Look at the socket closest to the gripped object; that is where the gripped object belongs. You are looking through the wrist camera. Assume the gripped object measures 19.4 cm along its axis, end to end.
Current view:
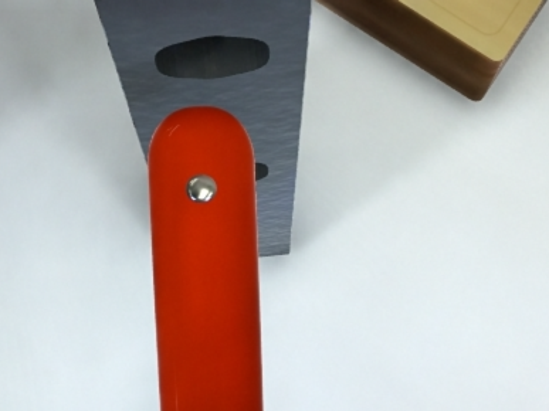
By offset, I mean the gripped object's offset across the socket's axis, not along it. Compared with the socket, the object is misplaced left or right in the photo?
Left
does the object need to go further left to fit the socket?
no
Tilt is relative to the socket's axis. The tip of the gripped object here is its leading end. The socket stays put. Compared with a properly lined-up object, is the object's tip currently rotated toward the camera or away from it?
The tip is rotated 5.8° away from the camera.
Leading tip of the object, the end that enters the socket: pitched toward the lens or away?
Away
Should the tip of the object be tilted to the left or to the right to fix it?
The tip should be tilted to the left.
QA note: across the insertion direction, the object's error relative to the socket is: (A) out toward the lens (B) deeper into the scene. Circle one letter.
A
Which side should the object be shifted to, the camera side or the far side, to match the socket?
The far side, 6.0 mm.
